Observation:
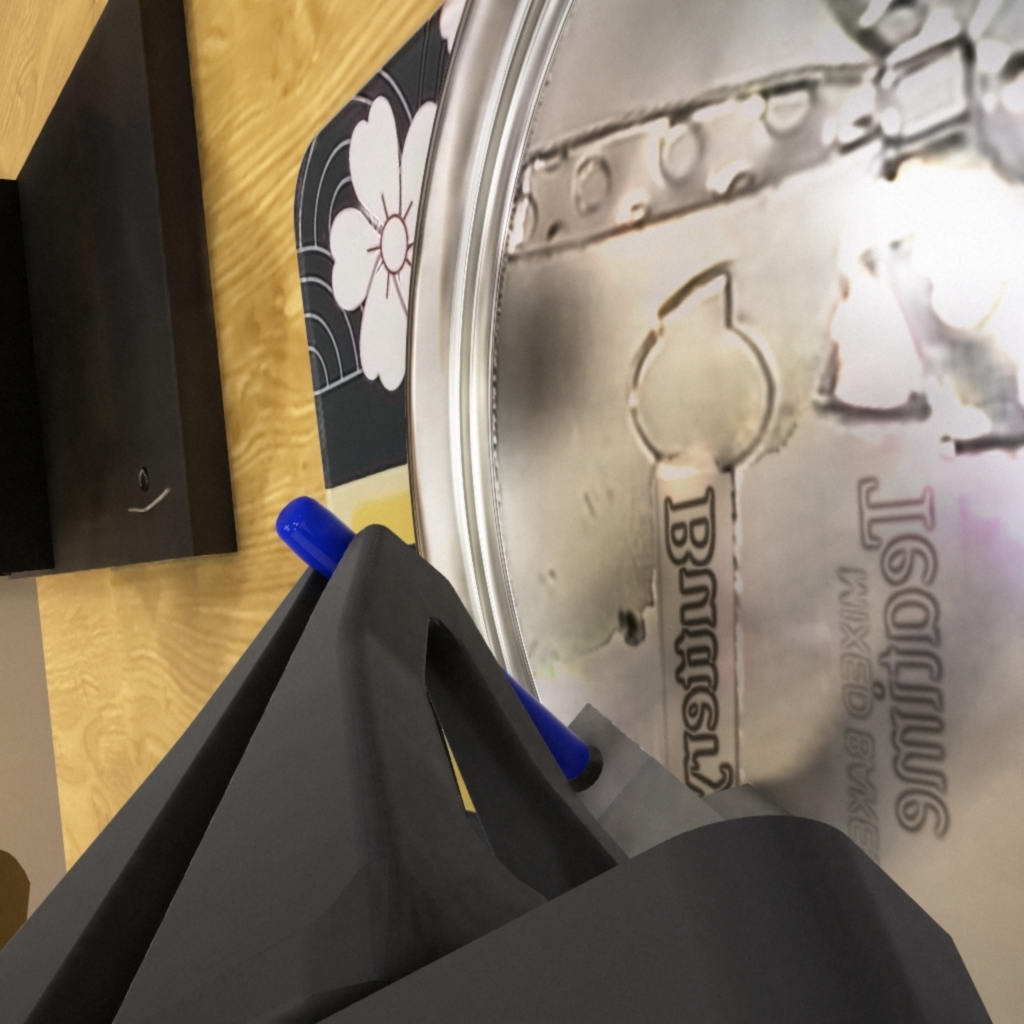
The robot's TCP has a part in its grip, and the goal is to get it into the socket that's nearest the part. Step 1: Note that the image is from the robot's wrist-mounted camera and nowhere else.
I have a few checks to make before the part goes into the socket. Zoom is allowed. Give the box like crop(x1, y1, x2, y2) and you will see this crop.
crop(540, 720, 640, 820)
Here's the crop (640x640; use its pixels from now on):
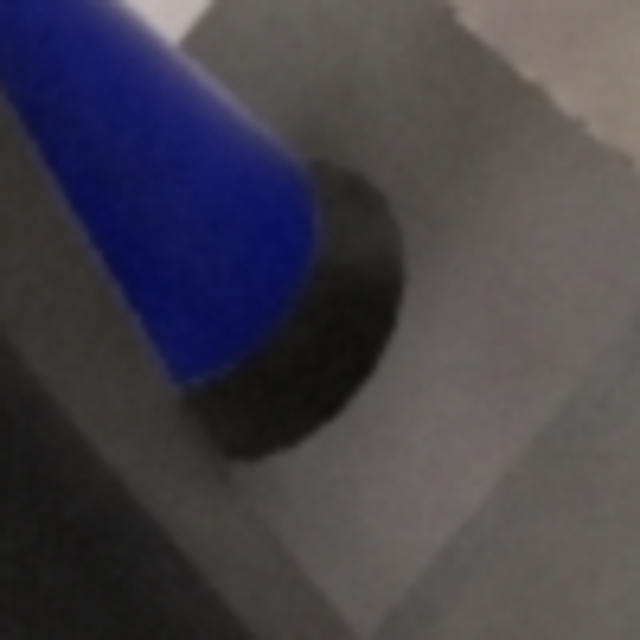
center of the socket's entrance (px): [267, 309]
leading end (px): [209, 268]
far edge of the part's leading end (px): [134, 209]
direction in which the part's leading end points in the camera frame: [0.60, 0.62, 0.51]
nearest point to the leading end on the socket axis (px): [220, 272]

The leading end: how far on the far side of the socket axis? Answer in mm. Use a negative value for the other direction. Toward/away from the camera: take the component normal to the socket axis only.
0.3

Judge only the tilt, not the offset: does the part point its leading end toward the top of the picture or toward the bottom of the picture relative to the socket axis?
down

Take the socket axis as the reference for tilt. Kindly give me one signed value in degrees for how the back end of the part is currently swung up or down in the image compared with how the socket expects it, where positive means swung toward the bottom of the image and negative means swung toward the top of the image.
-2°
